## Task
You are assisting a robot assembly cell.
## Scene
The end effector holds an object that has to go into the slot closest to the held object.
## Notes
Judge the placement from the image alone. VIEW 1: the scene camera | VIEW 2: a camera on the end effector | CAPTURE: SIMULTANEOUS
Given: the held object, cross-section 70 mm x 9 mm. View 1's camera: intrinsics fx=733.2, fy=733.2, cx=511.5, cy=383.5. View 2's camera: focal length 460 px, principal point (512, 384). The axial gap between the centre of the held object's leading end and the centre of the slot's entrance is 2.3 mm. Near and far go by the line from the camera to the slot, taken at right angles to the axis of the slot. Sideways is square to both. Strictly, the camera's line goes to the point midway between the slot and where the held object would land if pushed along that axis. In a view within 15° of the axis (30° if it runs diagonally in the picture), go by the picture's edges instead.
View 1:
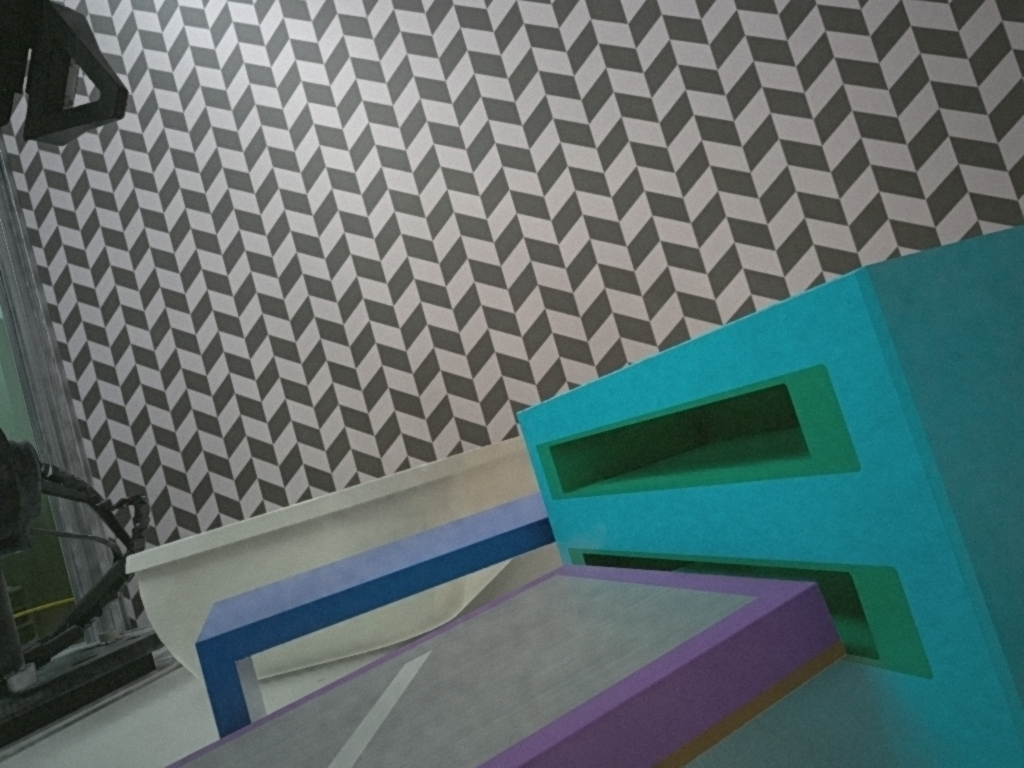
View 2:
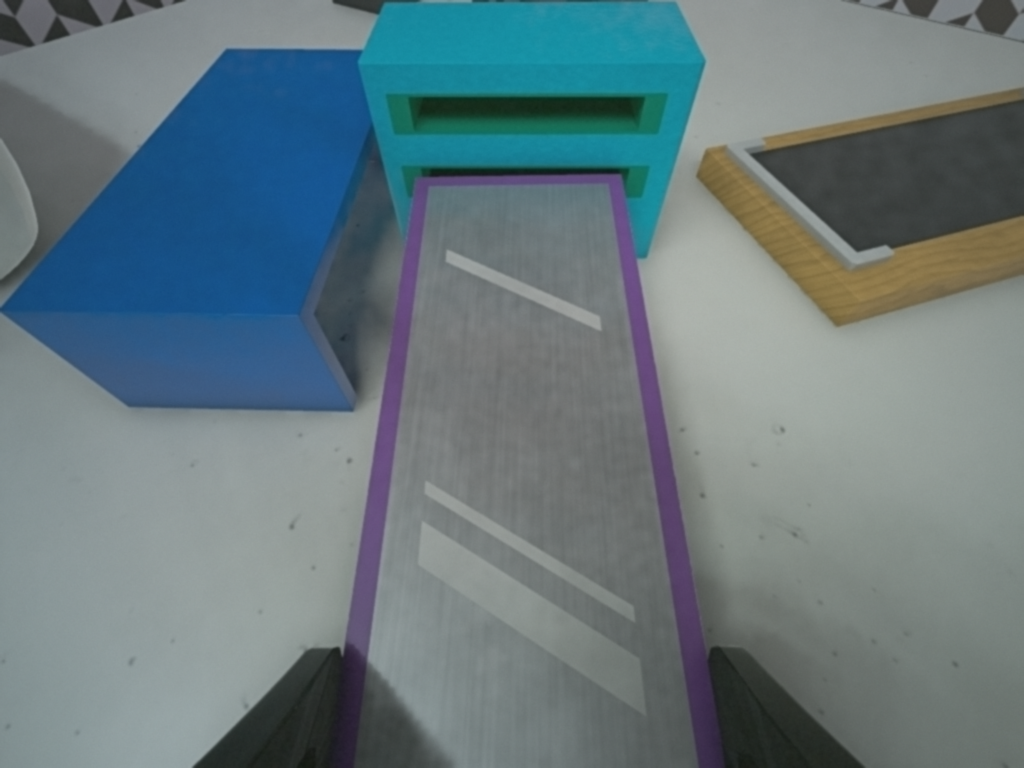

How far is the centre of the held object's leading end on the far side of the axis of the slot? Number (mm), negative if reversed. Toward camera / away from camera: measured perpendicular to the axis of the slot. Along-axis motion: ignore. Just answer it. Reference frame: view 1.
2.2
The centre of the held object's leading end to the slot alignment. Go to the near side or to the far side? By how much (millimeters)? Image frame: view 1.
Near side, 2.2 mm
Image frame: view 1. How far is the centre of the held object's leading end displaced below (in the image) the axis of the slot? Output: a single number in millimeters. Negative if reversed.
-0.5
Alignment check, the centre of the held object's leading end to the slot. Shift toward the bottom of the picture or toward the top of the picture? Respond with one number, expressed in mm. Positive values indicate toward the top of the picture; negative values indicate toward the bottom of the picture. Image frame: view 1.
-0.5
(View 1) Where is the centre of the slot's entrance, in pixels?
(688, 591)
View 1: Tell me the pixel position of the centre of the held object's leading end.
(669, 596)
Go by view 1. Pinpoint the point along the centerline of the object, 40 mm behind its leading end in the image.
(444, 723)
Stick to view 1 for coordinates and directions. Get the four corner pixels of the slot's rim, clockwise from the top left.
(582, 553), (850, 572), (880, 660), (597, 602)
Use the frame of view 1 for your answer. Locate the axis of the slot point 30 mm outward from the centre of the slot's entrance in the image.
(520, 665)
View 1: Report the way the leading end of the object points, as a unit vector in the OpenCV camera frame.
[0.86, -0.32, 0.40]
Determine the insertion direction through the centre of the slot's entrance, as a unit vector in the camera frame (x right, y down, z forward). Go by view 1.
[0.89, -0.25, 0.38]
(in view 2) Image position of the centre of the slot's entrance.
(524, 182)
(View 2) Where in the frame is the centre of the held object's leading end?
(518, 186)
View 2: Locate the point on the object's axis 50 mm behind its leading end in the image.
(519, 299)
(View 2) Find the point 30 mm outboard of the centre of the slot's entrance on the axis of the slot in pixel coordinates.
(525, 238)
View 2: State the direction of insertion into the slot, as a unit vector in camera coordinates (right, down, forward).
[0.01, -0.83, 0.56]
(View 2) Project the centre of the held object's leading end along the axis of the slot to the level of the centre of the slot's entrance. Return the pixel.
(518, 182)
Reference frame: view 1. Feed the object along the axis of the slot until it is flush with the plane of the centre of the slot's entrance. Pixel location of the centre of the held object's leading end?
(680, 591)
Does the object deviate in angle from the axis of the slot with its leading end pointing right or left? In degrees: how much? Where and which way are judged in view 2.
Left, 1°
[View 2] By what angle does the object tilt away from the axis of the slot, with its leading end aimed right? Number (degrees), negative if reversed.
-1
